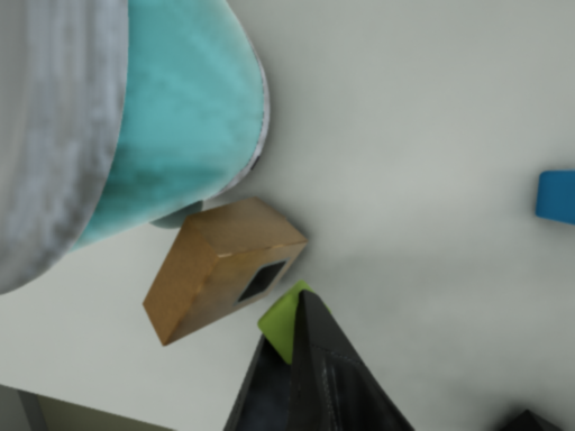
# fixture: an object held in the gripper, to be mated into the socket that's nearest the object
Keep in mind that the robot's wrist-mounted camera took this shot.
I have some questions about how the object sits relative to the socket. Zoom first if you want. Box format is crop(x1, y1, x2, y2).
crop(210, 240, 330, 360)
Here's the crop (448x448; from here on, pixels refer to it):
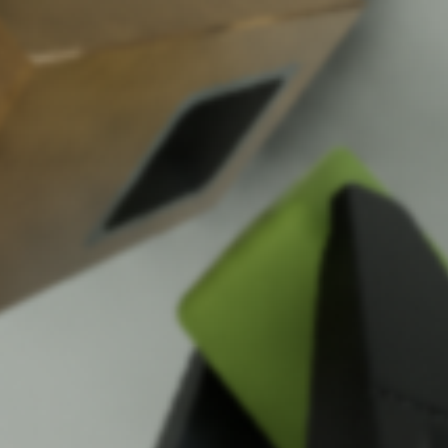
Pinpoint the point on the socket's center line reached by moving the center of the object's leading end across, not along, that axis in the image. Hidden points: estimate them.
(261,225)
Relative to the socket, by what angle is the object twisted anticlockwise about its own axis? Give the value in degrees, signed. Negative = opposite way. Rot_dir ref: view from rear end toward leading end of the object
-5
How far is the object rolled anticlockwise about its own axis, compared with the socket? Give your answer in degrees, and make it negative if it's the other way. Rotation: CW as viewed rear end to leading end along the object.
-5
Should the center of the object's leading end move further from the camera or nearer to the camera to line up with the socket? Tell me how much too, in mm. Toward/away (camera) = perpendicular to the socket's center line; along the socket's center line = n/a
Hard to tell from this view: probably between 2.0 mm further and 12.0 mm further. A closer look or another angle would help.
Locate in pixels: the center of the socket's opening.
(199,150)
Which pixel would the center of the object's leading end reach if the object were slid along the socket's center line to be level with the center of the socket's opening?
(195,142)
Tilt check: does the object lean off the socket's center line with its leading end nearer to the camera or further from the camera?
Nearer
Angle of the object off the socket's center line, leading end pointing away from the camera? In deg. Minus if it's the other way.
-14
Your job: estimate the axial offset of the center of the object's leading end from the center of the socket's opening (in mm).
15.5 mm
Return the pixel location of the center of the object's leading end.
(260,218)
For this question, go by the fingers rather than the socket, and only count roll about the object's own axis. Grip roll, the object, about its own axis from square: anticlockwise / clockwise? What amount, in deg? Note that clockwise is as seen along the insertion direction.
Clockwise, 14 deg
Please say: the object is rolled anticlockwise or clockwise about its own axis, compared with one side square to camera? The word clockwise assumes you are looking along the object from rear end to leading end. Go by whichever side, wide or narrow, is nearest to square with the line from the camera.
Anticlockwise
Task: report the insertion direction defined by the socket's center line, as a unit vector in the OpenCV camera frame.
[-0.67, -0.61, 0.42]
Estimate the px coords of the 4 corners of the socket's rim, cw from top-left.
(189,103), (289,74), (206,186), (96,236)
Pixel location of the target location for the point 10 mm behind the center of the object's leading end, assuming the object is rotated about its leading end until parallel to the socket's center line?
(306,273)
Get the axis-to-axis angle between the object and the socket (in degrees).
14 deg
